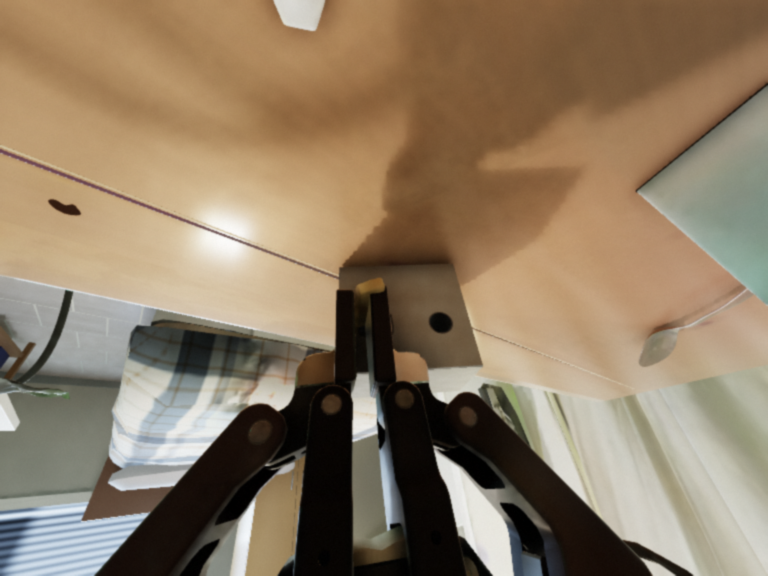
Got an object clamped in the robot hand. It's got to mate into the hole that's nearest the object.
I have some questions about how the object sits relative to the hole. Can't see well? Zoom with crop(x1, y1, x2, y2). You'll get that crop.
crop(310, 260, 420, 370)
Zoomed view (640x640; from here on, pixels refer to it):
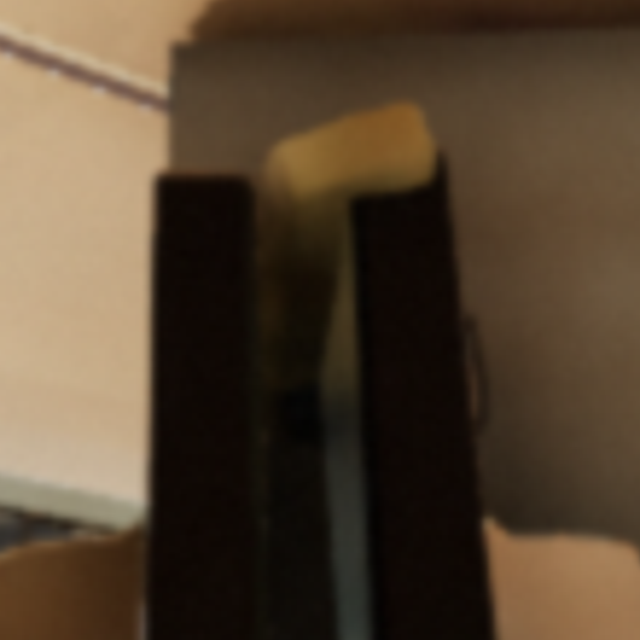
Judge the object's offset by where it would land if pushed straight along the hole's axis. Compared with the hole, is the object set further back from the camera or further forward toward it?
Further back
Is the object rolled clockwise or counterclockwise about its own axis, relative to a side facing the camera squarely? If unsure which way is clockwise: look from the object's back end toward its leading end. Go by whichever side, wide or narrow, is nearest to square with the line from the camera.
Counterclockwise
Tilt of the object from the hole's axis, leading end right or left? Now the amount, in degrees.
Left, 7°
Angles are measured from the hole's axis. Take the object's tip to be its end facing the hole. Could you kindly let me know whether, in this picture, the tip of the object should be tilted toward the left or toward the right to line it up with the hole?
The tip should be tilted toward the right.
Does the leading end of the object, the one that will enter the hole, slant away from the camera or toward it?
toward
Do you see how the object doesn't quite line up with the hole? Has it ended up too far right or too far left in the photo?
It's ended up too far left.
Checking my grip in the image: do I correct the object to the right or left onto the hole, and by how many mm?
Right, 4.9 mm
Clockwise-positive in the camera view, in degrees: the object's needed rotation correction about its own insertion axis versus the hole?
18°
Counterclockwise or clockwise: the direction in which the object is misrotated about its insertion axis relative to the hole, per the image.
counterclockwise
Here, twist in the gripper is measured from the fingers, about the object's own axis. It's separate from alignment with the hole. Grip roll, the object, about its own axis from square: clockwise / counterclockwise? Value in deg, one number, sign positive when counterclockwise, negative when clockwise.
16
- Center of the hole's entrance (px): (377, 382)
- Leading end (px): (315, 362)
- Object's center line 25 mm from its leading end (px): (351, 161)
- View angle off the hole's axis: 28°
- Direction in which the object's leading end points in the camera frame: [-0.15, 0.63, 0.76]
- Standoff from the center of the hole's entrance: 1.7 mm
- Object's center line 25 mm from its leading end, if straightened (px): (307, 179)
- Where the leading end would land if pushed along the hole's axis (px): (316, 373)
